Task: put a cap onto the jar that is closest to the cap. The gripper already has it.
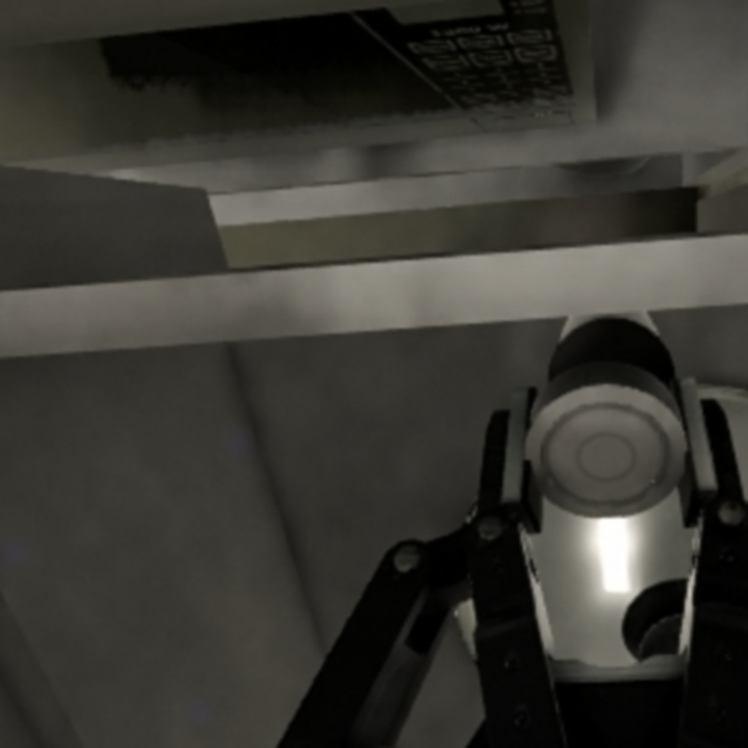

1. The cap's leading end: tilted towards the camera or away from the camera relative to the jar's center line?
towards

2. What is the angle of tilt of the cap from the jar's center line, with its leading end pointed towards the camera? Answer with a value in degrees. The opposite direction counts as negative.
12

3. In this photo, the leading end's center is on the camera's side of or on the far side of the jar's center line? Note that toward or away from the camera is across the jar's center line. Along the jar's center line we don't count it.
far side

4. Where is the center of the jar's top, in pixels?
[611, 381]

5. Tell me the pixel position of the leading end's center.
[605, 429]

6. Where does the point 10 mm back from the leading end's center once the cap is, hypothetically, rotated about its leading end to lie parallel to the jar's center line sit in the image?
[605, 444]

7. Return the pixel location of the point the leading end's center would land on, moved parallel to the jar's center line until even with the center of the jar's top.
[605, 398]
